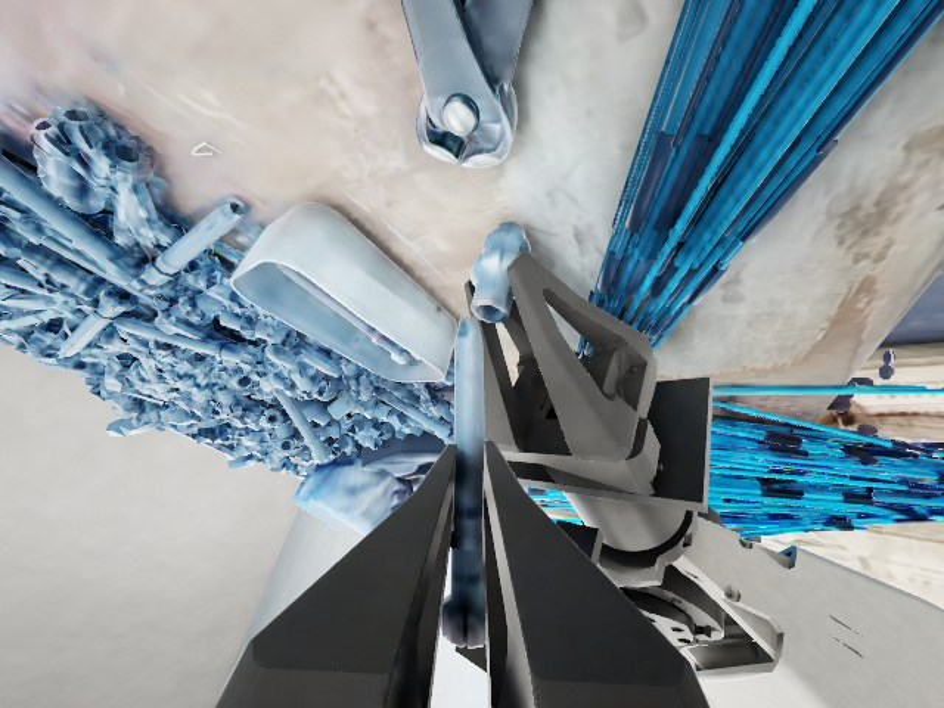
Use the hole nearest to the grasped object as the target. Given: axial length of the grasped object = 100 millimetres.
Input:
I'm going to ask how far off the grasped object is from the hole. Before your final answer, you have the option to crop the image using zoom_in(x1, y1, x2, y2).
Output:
zoom_in(390, 250, 560, 420)
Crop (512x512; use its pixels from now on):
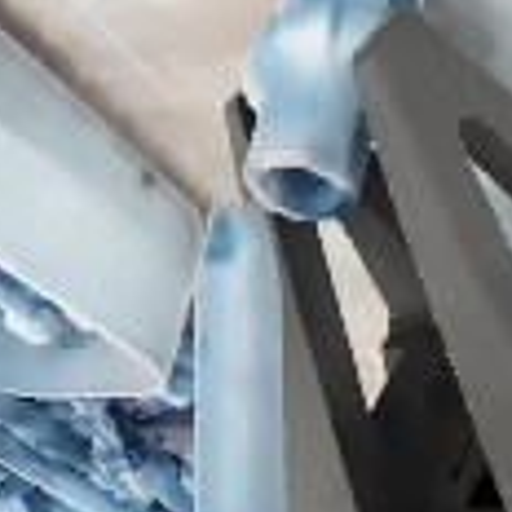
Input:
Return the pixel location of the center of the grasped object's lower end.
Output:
x=237, y=211
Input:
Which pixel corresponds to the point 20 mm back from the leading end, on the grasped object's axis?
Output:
x=238, y=364
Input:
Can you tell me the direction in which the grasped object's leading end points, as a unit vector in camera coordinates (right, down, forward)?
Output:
[-0.01, -0.96, 0.27]
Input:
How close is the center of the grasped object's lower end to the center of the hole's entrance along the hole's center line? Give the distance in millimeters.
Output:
5.0 mm
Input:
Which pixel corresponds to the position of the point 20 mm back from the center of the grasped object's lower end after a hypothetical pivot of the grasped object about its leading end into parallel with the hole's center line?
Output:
x=197, y=351
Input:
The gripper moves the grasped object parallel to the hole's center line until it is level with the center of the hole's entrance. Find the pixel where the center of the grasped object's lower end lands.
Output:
x=246, y=178
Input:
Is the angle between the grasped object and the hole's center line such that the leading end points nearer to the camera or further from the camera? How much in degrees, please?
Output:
9 deg nearer
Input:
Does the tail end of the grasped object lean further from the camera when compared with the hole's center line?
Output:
yes
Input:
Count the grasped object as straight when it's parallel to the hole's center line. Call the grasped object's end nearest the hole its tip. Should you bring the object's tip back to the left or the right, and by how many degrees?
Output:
The right, 15°
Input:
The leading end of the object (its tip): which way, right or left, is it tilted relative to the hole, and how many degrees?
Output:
Left, 15°
